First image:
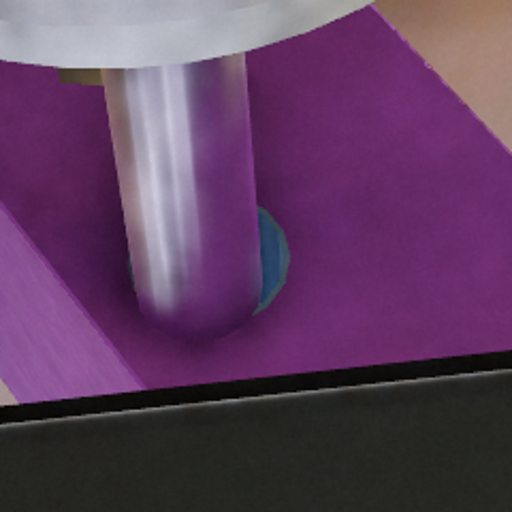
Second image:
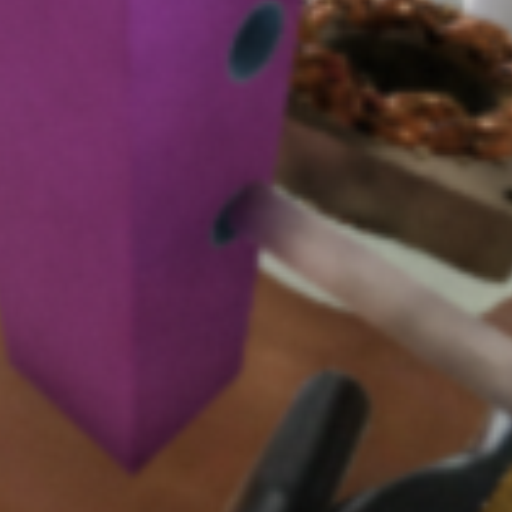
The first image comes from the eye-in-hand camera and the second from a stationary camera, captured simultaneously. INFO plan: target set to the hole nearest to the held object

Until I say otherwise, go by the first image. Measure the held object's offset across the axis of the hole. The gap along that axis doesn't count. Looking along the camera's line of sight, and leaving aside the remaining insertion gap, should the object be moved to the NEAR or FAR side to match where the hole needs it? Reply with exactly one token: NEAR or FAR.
FAR
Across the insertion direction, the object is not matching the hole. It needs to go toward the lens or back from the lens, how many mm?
Back from the lens, 2.8 mm.
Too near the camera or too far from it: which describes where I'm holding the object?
Too near the camera.
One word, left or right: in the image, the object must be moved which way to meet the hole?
right
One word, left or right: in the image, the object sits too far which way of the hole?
left
